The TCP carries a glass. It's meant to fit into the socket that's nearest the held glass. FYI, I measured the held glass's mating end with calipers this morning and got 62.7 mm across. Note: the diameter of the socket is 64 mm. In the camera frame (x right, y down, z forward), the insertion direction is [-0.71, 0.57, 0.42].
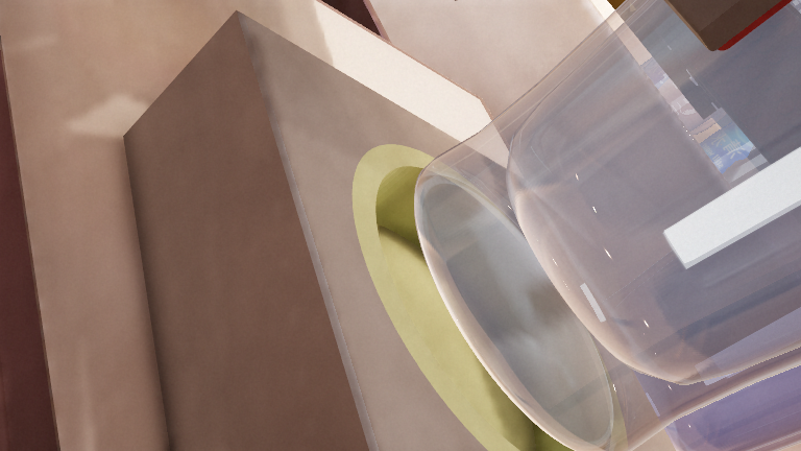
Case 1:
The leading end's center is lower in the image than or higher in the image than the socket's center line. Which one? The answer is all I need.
lower

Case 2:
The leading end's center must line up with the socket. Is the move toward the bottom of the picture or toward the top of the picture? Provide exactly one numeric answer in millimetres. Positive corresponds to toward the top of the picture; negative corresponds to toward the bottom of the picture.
1.7

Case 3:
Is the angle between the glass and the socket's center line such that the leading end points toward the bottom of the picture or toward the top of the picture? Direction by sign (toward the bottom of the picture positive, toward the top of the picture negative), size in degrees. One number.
-1

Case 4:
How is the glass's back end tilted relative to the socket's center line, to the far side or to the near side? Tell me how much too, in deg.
1° to the far side

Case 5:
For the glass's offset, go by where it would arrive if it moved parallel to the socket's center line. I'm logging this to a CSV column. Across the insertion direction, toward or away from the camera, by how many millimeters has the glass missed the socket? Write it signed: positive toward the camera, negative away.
-4.8

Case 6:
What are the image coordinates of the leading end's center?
[521, 304]

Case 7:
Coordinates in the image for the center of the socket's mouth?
[501, 306]

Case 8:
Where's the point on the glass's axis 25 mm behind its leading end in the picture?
[635, 230]

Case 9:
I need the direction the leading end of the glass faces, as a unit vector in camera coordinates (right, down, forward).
[-0.72, 0.56, 0.41]

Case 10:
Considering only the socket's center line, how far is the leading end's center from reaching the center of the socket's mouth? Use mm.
1.7 mm

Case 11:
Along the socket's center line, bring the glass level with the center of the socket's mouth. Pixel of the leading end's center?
[514, 309]

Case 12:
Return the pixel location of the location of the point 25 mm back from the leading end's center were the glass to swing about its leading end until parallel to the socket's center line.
[633, 229]

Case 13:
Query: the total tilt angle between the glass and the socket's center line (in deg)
1
